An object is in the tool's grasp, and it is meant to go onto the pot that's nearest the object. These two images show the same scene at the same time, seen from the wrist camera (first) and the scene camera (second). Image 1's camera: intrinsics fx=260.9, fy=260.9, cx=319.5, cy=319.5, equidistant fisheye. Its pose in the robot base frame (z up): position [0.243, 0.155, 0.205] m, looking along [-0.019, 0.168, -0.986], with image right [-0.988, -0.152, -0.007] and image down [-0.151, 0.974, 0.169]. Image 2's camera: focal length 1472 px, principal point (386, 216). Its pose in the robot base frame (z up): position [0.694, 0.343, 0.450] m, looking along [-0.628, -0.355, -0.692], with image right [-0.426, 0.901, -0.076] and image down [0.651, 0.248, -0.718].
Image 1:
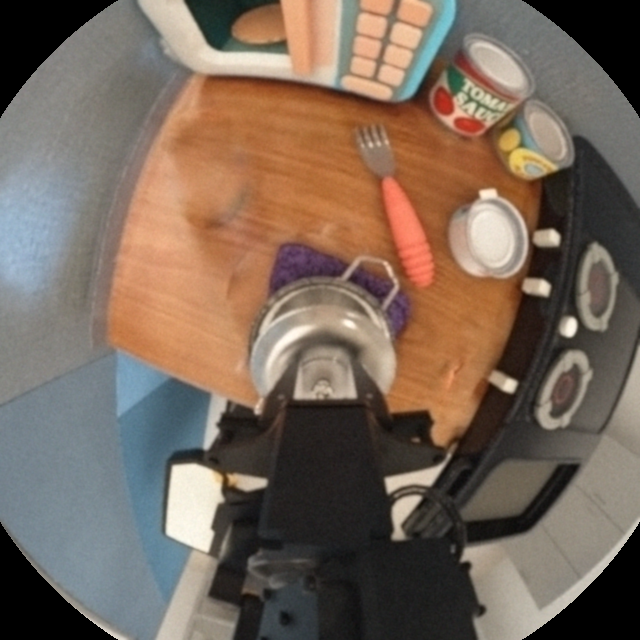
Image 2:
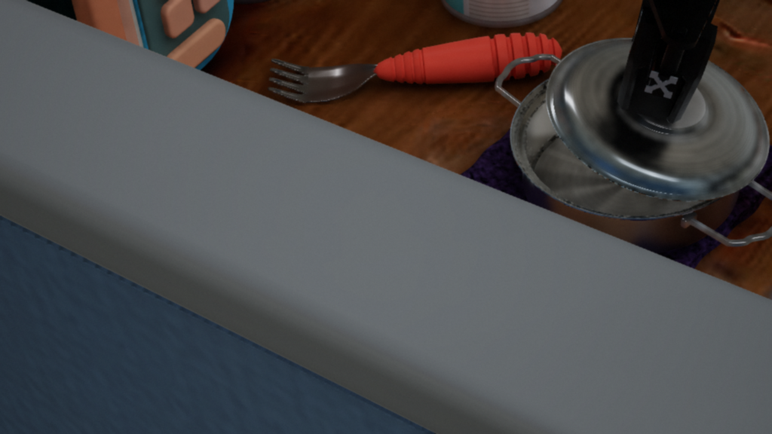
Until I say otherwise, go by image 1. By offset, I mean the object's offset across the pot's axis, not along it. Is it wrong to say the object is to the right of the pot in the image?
No

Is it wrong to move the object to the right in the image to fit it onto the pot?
Yes

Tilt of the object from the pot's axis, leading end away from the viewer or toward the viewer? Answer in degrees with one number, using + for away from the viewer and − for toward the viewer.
-14.2

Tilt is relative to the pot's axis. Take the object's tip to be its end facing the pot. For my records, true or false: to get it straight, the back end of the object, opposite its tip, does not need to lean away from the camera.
True

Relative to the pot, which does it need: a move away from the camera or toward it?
toward

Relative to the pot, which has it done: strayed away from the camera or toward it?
away

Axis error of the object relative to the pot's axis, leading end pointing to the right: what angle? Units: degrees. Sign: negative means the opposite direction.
0.5

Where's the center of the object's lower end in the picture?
(322, 373)

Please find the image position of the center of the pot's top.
(321, 354)

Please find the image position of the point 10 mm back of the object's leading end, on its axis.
(322, 382)

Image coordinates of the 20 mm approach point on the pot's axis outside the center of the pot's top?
(321, 364)

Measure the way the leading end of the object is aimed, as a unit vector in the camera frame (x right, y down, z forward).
[0.01, -0.40, 0.91]

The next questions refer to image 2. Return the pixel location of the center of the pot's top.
(633, 136)

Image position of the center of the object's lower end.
(657, 117)

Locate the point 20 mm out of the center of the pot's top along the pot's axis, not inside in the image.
(635, 100)

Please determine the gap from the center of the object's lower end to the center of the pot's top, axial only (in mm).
11.4

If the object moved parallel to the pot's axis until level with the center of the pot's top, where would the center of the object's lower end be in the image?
(655, 137)

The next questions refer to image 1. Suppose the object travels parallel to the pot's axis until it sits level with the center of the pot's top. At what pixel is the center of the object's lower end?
(322, 367)
